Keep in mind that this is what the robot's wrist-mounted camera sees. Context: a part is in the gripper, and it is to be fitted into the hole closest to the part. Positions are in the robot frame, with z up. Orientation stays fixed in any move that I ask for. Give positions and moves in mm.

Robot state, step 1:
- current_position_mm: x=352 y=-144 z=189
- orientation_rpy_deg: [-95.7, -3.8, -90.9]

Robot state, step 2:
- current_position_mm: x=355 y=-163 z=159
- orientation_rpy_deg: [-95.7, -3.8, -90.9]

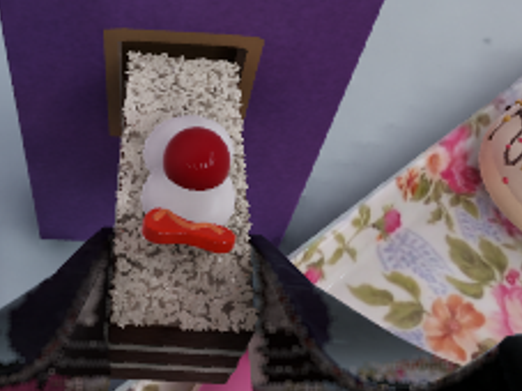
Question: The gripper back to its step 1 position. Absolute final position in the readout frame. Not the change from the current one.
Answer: x=352 y=-144 z=189
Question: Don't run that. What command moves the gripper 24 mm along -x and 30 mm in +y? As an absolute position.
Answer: x=331 y=-133 z=159
